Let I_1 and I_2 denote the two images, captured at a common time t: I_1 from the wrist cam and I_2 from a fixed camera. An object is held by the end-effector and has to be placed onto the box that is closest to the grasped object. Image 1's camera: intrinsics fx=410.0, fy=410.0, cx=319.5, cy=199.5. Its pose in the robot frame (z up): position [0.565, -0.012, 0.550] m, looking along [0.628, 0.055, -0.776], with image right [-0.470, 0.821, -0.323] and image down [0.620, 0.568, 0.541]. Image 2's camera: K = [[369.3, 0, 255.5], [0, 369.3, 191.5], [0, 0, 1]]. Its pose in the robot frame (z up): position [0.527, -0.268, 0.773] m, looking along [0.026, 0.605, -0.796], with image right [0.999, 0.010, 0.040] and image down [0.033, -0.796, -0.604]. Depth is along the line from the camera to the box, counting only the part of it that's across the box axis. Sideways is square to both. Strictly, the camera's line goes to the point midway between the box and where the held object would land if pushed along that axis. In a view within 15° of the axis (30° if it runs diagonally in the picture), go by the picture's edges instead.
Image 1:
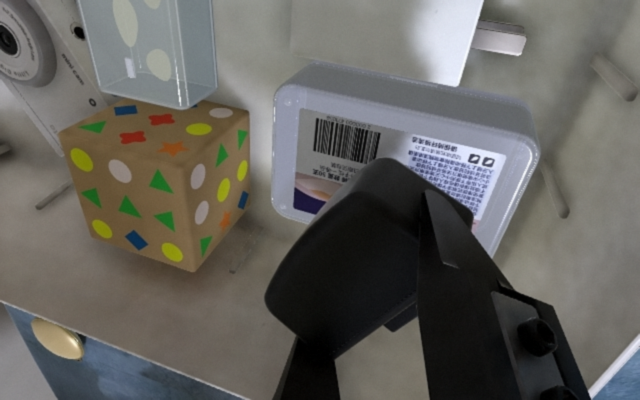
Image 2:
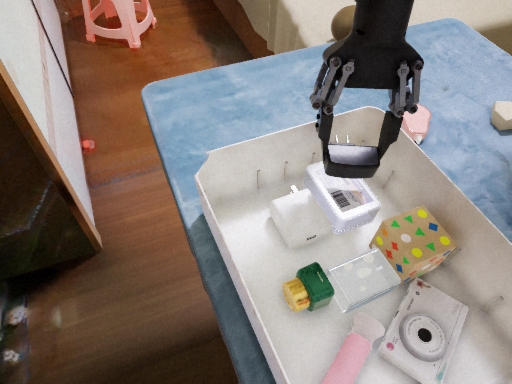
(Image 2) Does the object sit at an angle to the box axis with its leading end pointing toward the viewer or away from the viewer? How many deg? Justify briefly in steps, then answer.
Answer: If it were straight, the object would be seen about 44° from end-on
It's seen about 40° from end-on
Its back end leans 44 - 40 = 4° toward the viewer, so its leading end points away from the viewer
Answer: 4° away
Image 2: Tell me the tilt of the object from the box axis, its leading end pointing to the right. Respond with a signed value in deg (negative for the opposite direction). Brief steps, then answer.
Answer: Leading end at (348,168)
20 mm back along its center line: (353,157)
If it were straight, that would be at (352,156)
The difference has a component of 0.7 px to the right
At about 0.92 px/mm, that's 0.7 / 0.92 = 0.8 mm
Its back end leans asin(0.8 / 20) = 2° that way, so its leading end points to the left
Answer: -2
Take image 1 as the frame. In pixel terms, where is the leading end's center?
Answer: (365,237)
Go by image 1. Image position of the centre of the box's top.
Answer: (383,184)
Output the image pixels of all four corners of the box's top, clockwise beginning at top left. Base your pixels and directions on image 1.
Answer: (271,80), (549,141), (484,278), (269,214)
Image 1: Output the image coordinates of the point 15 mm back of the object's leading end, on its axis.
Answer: (348,268)
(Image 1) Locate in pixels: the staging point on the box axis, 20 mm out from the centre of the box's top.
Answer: (371,216)
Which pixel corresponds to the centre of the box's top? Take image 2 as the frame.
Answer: (342,185)
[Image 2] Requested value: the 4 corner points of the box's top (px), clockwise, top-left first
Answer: (303,166), (343,153), (384,205), (341,222)
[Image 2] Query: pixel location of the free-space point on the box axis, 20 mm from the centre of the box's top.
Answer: (346,174)
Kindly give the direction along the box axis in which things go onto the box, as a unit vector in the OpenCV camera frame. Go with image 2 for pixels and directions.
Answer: [-0.04, 0.60, 0.80]
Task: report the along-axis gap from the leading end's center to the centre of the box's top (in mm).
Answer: 31.5
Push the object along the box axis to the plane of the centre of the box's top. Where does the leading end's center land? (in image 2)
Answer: (342,185)
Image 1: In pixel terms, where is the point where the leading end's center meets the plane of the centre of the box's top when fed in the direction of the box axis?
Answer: (385,184)
